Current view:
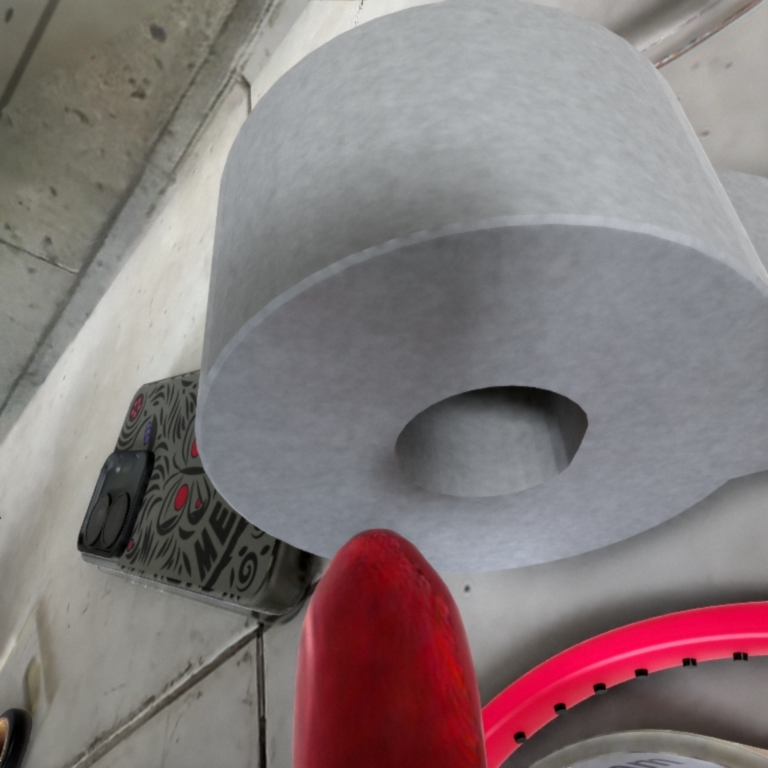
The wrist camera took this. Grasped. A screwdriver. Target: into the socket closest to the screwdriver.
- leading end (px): [375, 536]
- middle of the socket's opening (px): [492, 446]
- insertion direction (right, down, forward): [-0.06, -0.78, 0.62]
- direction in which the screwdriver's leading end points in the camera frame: [-0.07, -0.82, 0.57]
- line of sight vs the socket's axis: 57°
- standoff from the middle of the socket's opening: 12.3 mm
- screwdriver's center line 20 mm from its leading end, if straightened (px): [385, 705]
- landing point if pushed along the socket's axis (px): [370, 452]
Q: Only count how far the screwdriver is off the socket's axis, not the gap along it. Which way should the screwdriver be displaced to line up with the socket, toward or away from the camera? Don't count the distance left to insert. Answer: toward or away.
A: away
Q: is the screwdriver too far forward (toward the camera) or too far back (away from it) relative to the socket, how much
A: too far forward, 1.8 mm
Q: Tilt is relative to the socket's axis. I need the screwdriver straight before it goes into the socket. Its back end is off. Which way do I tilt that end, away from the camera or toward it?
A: Toward the camera.
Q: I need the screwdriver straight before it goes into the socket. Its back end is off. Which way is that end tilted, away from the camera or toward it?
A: Away from the camera.
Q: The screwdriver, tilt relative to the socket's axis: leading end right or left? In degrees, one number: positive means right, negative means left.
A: 0
